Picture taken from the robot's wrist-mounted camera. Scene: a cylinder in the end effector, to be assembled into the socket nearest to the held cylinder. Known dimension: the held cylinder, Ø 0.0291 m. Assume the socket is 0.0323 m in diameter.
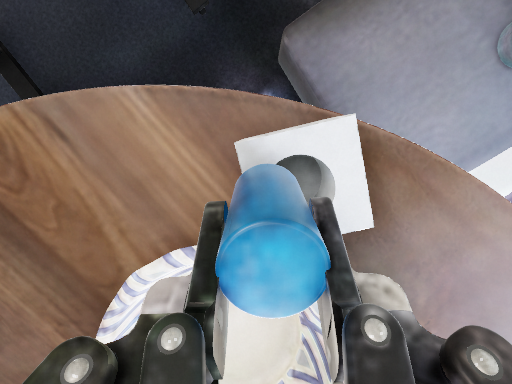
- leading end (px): (266, 195)
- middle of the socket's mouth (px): (299, 189)
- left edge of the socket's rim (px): (263, 189)
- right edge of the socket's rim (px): (335, 190)
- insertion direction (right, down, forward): [0.02, -0.20, 0.98]
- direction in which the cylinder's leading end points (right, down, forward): [0.01, -0.31, 0.95]

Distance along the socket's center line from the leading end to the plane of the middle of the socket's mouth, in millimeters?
Can't tell exactly when looking along the axis: roughly 0 to 10 mm. A side view would settle it.
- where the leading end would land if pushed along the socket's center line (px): (266, 192)
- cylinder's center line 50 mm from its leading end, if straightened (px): (268, 233)

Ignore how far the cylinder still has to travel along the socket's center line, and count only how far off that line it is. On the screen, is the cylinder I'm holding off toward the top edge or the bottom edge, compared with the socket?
bottom

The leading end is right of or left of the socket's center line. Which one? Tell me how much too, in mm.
left, 15 mm

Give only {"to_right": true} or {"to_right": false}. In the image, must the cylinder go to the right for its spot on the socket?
{"to_right": true}

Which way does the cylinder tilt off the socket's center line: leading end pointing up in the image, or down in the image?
up

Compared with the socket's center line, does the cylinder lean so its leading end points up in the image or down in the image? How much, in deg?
up, 7°
